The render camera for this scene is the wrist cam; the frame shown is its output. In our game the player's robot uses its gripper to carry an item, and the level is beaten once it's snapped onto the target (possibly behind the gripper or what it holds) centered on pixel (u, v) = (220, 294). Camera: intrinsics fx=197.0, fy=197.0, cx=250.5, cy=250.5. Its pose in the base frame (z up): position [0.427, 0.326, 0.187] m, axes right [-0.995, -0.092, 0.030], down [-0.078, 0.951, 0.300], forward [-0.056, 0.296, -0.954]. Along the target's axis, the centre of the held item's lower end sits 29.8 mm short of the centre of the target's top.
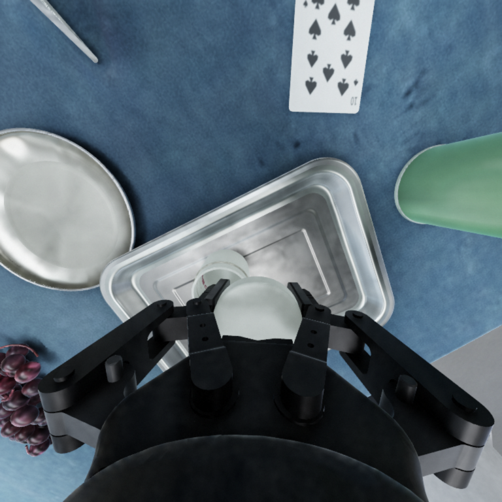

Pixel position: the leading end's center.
[257, 315]
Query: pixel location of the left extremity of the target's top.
[191, 292]
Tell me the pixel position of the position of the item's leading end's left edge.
[215, 311]
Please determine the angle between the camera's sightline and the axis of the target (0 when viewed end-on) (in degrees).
30 degrees
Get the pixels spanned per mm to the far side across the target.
1.1
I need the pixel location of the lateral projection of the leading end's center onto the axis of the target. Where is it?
[215, 318]
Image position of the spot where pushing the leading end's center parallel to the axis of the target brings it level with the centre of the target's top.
[254, 292]
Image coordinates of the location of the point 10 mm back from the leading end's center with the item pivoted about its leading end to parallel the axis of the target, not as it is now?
[258, 325]
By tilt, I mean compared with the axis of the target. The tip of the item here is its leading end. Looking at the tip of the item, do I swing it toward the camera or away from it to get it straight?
Toward
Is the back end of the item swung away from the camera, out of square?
No
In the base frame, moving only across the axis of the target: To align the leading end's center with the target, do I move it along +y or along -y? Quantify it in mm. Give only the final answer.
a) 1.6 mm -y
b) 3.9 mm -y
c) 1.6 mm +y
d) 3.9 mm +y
d
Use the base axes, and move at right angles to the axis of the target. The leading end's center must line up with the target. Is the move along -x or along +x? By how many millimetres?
+x, 26.4 mm
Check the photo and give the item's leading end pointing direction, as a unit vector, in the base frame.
[-0.09, 0.06, -0.99]
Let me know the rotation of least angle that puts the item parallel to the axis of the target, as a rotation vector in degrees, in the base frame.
[-3, -5, 0]
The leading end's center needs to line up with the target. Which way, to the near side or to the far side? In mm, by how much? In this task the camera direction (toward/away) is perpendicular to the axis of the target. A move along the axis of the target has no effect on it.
far side, 3.5 mm
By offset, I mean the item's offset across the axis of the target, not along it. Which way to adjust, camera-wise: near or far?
Far.
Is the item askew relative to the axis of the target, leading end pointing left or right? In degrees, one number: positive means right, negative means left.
5
